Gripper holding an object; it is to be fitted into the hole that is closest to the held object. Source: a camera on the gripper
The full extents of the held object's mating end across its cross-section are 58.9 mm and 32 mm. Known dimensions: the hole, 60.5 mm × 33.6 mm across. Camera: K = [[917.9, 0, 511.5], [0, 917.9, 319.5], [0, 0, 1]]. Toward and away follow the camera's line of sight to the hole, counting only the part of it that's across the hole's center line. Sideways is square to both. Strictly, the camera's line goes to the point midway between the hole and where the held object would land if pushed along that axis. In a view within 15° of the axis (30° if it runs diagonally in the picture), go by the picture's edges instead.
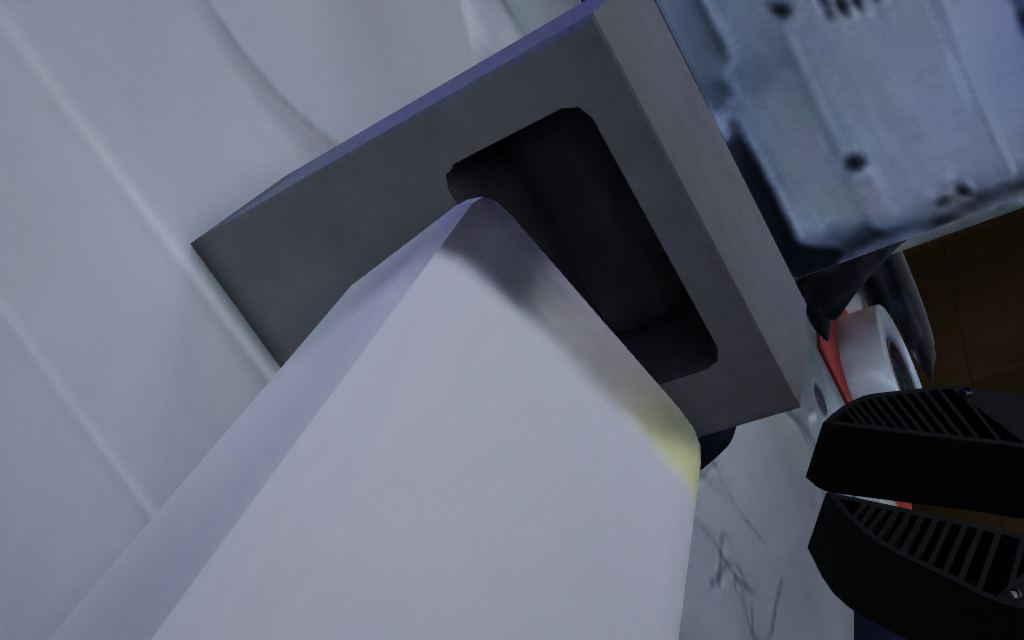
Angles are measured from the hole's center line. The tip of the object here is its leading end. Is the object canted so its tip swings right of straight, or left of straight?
Left
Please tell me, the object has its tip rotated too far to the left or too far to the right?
Too far to the left.
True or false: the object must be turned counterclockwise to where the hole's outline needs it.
False
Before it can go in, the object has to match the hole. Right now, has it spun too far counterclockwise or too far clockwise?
counterclockwise
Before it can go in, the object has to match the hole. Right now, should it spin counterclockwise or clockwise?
clockwise
